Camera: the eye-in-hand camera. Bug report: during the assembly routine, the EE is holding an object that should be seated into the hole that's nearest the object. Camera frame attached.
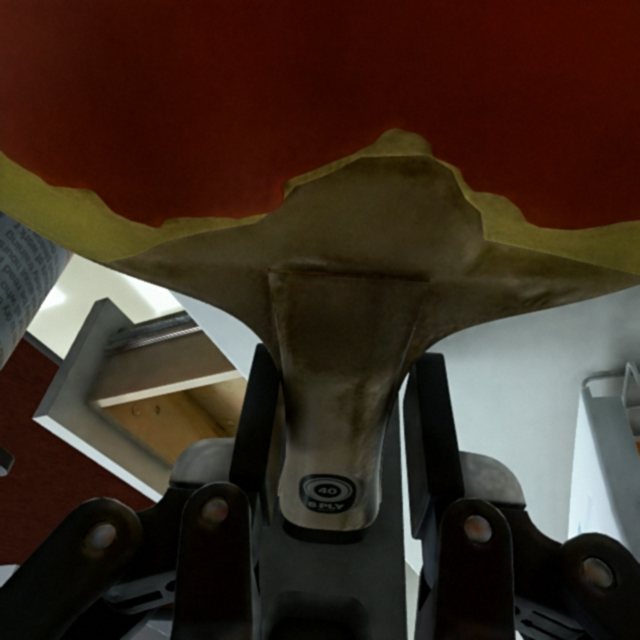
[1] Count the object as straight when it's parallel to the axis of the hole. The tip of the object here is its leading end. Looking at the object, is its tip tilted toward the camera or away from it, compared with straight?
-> away
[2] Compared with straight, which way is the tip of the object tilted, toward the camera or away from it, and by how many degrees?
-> Away from the camera, 2°
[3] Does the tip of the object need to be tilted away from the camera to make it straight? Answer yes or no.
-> no
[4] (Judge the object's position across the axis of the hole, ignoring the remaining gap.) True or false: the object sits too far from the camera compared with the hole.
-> False
